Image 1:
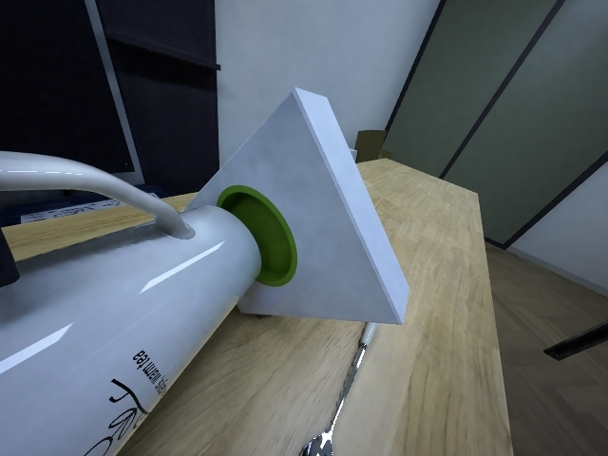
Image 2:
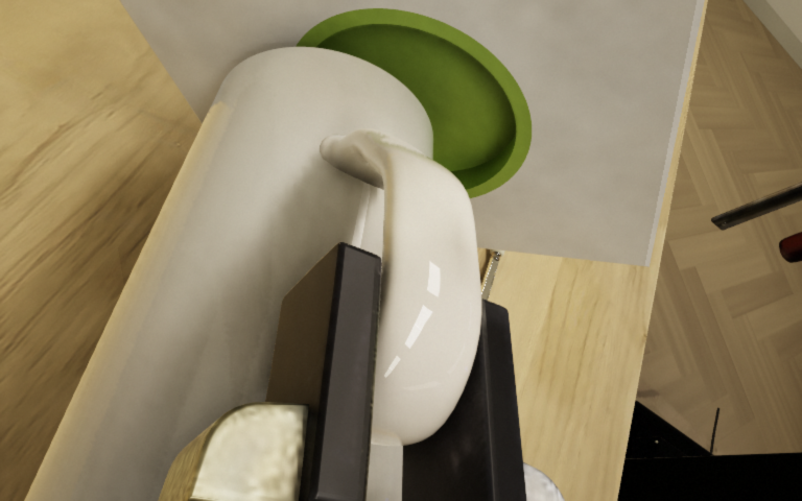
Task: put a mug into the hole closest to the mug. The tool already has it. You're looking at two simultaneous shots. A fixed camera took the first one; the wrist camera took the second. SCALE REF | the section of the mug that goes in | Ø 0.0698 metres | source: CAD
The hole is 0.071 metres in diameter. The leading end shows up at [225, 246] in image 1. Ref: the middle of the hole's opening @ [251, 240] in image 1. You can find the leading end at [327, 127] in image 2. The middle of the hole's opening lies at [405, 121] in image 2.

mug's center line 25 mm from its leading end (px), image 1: [197, 265]
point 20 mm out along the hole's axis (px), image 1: [228, 253]
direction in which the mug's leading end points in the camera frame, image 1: [0.38, -0.42, 0.82]
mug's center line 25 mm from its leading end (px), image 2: [312, 191]
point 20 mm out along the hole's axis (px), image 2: [386, 167]
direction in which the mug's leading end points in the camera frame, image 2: [0.12, -0.87, 0.48]
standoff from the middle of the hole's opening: 8.4 mm
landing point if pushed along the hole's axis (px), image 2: [336, 109]
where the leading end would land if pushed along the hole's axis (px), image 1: [234, 242]

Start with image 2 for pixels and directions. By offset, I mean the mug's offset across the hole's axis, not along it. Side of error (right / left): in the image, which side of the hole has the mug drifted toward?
Left

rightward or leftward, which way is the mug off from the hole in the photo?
leftward

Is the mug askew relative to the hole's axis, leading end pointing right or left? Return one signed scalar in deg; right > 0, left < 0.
-10

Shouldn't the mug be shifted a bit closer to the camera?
Yes

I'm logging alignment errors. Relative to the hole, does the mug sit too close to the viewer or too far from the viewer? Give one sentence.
It sits too far from the viewer.
